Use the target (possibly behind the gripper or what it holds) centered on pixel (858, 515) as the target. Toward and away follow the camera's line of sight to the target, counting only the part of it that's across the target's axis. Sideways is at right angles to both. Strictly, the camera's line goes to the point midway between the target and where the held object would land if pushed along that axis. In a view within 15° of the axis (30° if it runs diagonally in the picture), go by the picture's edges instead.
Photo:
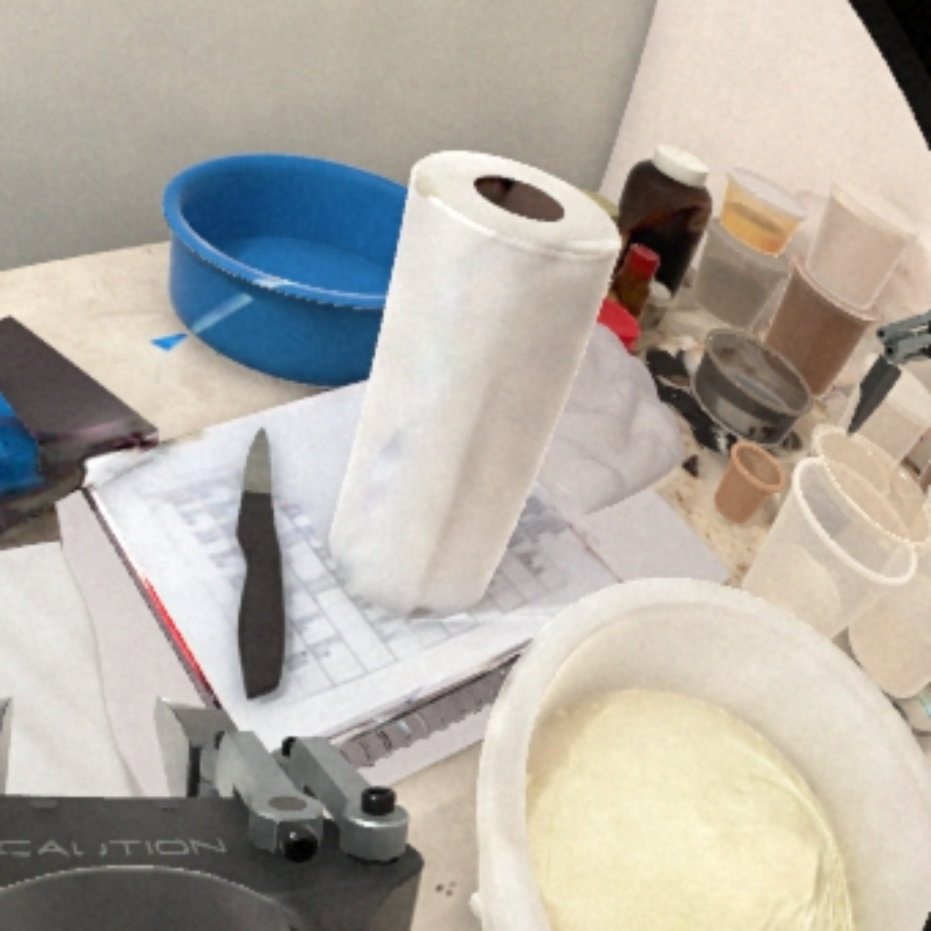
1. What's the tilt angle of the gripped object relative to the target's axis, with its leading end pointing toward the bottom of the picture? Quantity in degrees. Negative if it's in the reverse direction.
1
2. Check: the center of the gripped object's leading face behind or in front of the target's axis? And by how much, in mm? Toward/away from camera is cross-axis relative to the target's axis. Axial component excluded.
Unclear from this view: somewhere between 7.0 mm in front and 11.0 mm behind. A closer look or another angle would help.
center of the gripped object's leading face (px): [873, 493]
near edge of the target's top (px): [835, 546]
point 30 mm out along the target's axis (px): [882, 482]
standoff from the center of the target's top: 20.0 mm
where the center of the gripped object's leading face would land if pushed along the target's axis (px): [857, 515]
